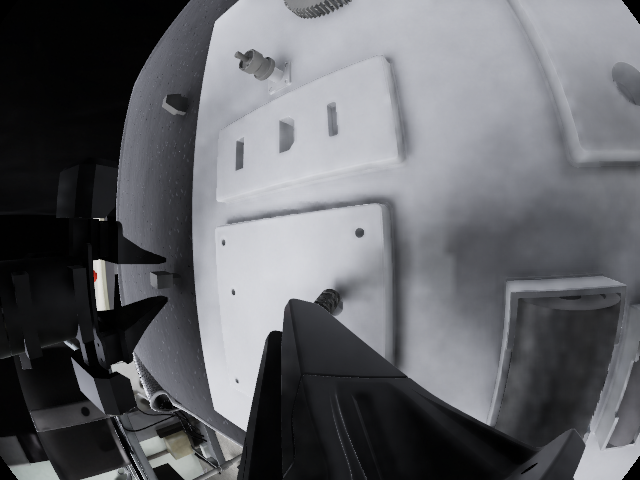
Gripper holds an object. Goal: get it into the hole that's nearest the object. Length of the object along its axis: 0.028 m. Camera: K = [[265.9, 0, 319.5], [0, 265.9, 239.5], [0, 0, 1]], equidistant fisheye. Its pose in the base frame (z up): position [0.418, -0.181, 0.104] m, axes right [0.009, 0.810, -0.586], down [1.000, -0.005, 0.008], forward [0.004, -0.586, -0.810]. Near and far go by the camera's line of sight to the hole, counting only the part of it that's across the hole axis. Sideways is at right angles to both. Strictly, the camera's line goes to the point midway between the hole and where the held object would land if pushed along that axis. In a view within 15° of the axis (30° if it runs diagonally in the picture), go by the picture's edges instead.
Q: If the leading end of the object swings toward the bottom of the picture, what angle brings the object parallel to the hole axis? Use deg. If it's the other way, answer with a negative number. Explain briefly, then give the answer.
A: Leading end at (330, 297)
10 mm back along its center line: (322, 309)
If it were straight, that would be at (315, 302)
The difference has a component of 8.4 px toward the bottom of the picture
At about 2.7 px/mm, that's 8.4 / 2.7 = 3.1 mm
Its back end leans asin(3.1 / 10) = 18° that way, so its leading end points toward the top of the picture
Answer: 18
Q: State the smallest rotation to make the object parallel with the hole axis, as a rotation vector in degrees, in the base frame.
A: [15, -13, 0]
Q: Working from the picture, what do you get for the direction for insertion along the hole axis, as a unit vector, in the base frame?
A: [0.00, 0.00, -1.00]
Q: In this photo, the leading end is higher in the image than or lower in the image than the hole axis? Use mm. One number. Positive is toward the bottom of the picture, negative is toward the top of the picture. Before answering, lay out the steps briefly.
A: Leading end at (330, 297), hole at (333, 305)
Gap along the axis ≈ 3.2 mm
Pushed straight in, it lands at (335, 296)
Its miss has a component of 7.9 px toward the top of the picture
Scale that way ≈ 2.41 px/mm
Offset = 7.9 / 2.41 = 3.3 mm
Answer: -3.3
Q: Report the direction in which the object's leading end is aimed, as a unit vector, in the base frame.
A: [-0.23, -0.25, -0.94]
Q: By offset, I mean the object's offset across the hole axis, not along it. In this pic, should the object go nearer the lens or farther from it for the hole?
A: Farther
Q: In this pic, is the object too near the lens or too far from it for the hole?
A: Too near
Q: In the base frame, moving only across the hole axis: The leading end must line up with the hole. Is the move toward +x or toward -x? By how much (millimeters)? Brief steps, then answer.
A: Move toward the bottom of the picture ≈ 3.3 mm, along [0.92, 0.40, 0.00]
Move away from the viewer ≈ 2.2 mm, along [0.40, -0.92, 0.00]
x: 3.3 × 0.92 + 2.2 × 0.4 = 3.9 mm
Answer: +x, 3.9 mm
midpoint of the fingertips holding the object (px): (293, 323)
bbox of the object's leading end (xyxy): [321, 288, 340, 306]
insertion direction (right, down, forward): [0.59, -0.01, 0.81]
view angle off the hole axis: 36°
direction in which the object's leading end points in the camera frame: [0.34, -0.24, 0.91]
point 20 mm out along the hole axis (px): (302, 316)
